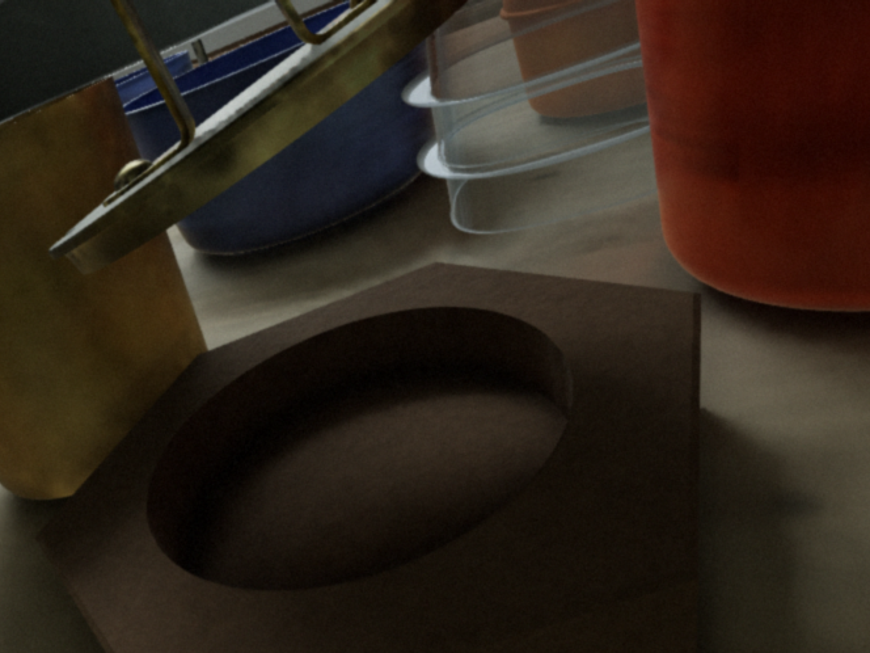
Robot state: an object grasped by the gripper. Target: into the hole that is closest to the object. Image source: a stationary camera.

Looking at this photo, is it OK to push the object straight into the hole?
No. Tilt the object's top 12° right and 5° toward the camera, pivoting on its leading end. Shift the object 0.0037 m left and 0.0117 m toward the camera. Then slide it straight in.
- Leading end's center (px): [270, 128]
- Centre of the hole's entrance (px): [346, 419]
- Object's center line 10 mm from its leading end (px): [219, 41]
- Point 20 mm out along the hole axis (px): [294, 284]
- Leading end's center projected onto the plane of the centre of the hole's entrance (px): [356, 372]
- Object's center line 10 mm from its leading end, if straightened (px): [236, 31]
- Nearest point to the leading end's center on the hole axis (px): [246, 158]
